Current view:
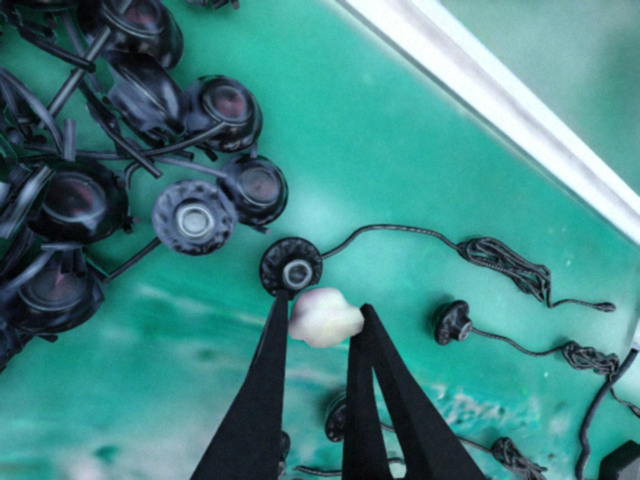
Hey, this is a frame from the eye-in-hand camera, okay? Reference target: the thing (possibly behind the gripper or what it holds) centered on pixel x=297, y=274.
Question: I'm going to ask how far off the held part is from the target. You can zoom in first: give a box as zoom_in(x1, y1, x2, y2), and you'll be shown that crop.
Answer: zoom_in(230, 230, 360, 360)
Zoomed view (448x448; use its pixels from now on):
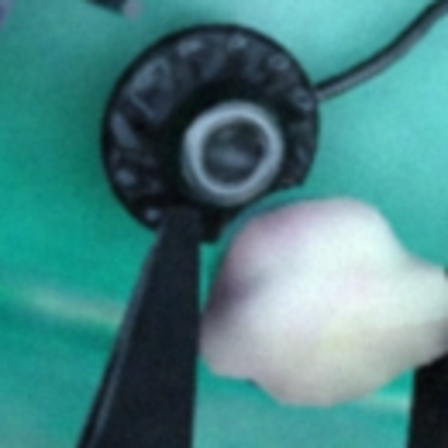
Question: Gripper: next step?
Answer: Swing the held part's rear end 12° right and 3° up in the image, pivoting on its leading end. Shift the held part 5 mm right and 2 mm up in the image. Then guide it straight on.
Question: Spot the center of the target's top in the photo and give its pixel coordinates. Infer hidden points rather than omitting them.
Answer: (233, 154)
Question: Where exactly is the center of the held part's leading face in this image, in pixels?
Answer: (304, 277)
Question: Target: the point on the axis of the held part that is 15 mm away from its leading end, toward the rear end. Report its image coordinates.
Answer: (325, 337)
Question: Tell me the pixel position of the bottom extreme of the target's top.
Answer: (234, 206)
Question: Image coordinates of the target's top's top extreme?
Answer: (233, 100)
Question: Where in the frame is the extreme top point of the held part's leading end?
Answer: (305, 186)
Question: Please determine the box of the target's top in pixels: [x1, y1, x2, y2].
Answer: [180, 100, 284, 206]
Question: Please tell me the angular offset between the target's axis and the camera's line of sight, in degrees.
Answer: 24°
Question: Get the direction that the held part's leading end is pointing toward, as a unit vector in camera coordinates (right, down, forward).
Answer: [-0.17, -0.24, 0.96]
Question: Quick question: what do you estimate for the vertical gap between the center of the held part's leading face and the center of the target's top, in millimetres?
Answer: 46 mm
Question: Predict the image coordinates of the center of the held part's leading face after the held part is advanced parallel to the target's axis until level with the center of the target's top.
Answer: (205, 170)
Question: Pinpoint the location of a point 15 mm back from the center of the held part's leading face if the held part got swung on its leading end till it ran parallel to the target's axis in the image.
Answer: (350, 327)
